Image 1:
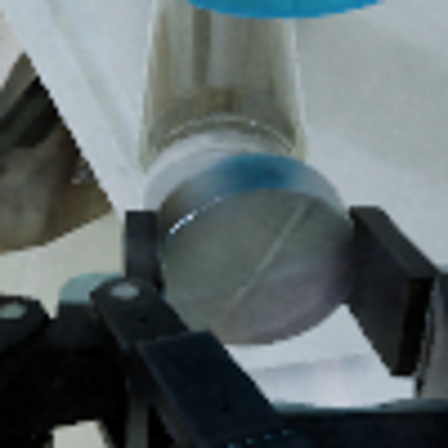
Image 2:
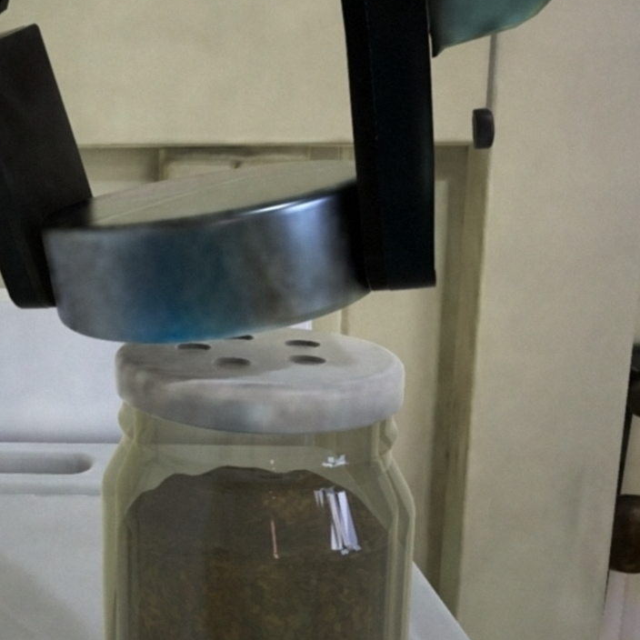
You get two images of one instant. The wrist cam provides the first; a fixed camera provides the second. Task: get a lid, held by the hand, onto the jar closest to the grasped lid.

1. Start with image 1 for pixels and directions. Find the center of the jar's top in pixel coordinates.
[221, 209]

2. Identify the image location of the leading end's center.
[246, 236]

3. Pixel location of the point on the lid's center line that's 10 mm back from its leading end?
[253, 264]

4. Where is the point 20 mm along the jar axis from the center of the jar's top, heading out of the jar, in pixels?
[222, 274]

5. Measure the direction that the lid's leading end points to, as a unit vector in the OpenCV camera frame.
[-0.02, -0.64, 0.77]

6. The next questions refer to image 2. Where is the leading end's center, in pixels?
[214, 288]

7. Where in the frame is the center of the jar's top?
[253, 349]

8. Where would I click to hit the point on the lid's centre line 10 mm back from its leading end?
[204, 218]

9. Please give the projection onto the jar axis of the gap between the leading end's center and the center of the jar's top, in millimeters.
8 mm

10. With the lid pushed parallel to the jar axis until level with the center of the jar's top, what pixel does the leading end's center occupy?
[213, 345]

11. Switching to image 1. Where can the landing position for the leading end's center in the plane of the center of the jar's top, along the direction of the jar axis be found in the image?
[245, 211]

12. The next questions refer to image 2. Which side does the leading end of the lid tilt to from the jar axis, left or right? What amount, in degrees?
Right, 8 deg

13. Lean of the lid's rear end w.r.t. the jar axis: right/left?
Left

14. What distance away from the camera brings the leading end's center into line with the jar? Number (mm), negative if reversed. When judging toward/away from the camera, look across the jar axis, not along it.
-2

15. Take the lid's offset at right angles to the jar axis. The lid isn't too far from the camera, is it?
Yes, it is.

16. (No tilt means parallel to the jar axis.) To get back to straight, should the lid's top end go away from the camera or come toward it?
Away

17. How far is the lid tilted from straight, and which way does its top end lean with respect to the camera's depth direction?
8 degrees, top end toward the camera

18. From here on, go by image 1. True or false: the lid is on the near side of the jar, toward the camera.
False
